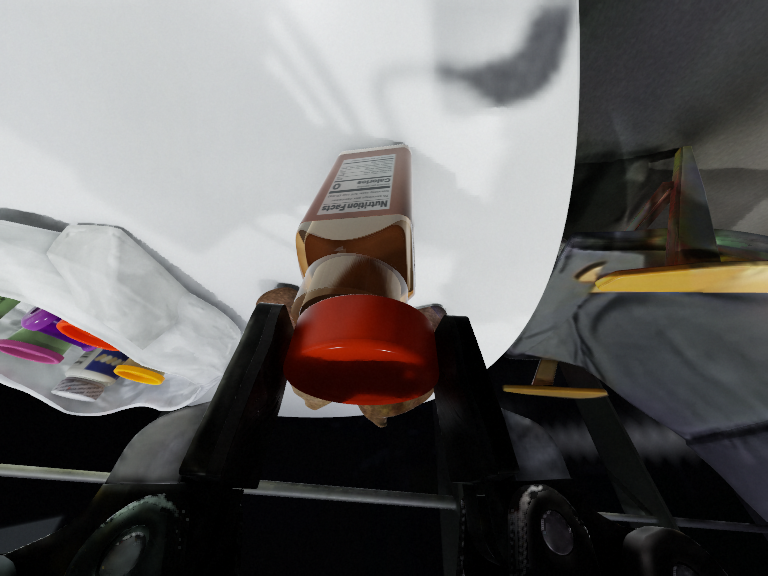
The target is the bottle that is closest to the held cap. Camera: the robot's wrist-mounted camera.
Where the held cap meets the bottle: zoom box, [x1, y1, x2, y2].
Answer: [220, 190, 470, 440]
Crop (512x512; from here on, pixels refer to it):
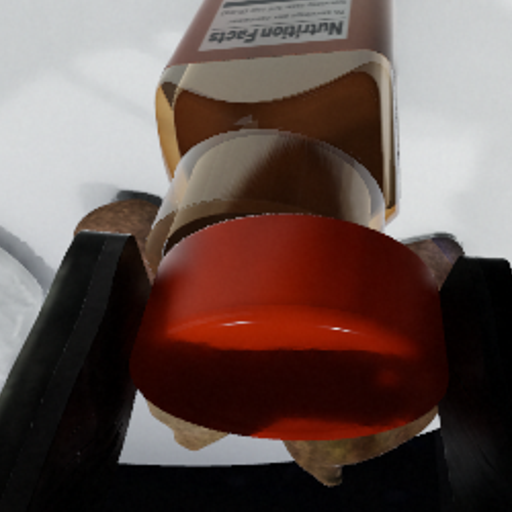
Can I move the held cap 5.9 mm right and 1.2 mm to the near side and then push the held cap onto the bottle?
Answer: No. That move goes the wrong way. Tilt the held cap's rear end 3° left, pivoting on its leading end. Move the held cap 5.9 mm left and 1.2 mm to the near side. Then slide it straight on.
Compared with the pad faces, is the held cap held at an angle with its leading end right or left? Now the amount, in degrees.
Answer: 2° right
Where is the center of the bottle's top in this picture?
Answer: [266, 277]
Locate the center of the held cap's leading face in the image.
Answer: [299, 302]
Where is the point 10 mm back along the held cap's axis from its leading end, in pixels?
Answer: [295, 362]
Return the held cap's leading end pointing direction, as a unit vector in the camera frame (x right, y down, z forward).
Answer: [0.01, -0.74, 0.67]
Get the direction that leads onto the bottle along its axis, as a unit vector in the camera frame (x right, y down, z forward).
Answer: [0.07, -0.75, 0.66]
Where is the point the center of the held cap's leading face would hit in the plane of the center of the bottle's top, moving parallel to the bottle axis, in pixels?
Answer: [301, 286]
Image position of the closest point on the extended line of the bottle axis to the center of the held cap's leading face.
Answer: [263, 293]
